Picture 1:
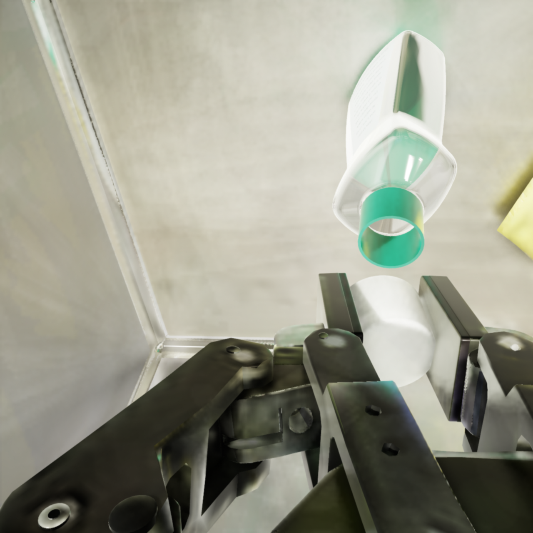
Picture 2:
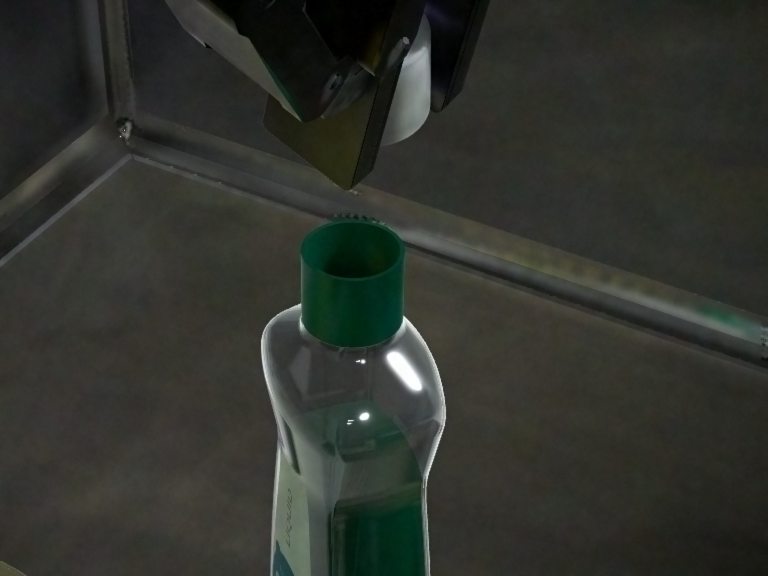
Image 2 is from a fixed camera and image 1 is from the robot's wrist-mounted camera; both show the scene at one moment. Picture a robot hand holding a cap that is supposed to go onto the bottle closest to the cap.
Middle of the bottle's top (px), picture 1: (390, 243)
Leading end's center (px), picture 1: (378, 310)
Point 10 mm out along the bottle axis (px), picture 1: (390, 263)
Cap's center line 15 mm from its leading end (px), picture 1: (388, 346)
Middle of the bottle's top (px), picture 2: (352, 249)
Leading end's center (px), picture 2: (368, 104)
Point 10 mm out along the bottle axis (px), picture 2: (353, 207)
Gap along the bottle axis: 32.1 mm
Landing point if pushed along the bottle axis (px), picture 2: (366, 244)
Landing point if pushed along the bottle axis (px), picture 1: (381, 239)
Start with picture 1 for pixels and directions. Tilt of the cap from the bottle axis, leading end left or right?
Left
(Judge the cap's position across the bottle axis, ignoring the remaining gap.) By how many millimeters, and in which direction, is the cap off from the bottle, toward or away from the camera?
1.3 mm toward the camera
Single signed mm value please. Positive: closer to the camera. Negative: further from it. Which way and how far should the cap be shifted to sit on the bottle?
-1.3
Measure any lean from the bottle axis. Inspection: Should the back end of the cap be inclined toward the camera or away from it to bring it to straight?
The back end should be inclined 6° away from the camera.
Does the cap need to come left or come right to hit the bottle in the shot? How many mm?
Right, 2.8 mm
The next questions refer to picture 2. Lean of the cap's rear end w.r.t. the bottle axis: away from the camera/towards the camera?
Towards
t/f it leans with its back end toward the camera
true
